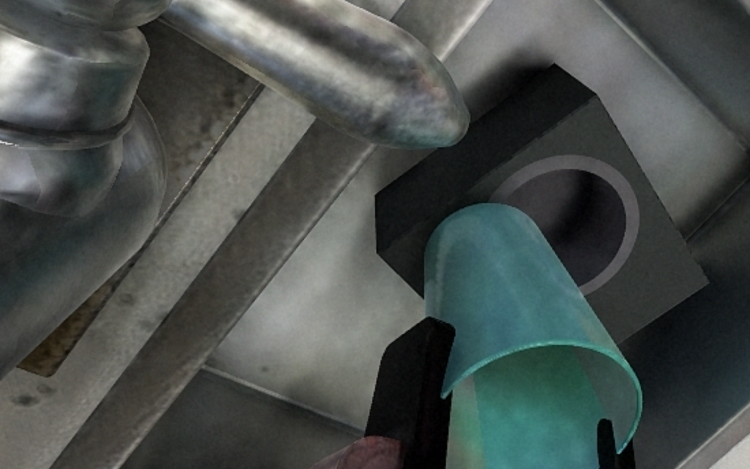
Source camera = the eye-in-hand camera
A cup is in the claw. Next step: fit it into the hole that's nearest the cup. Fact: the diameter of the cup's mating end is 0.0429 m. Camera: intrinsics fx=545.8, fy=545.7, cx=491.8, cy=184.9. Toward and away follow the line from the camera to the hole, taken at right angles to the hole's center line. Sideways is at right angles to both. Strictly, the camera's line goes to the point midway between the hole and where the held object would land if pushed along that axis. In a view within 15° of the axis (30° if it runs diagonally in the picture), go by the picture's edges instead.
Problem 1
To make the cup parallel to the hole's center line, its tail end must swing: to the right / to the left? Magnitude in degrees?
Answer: right, 1.1°
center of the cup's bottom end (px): x=484, y=255
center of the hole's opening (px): x=559, y=234
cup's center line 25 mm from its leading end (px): x=500, y=305
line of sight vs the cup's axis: 35.2°
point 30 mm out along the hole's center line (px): x=594, y=289
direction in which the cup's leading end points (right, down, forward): [-0.19, -0.44, 0.88]
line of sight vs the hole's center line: 35.9°
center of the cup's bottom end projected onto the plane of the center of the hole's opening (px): x=484, y=254
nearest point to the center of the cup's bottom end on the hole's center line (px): x=560, y=235
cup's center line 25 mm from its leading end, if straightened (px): x=501, y=303
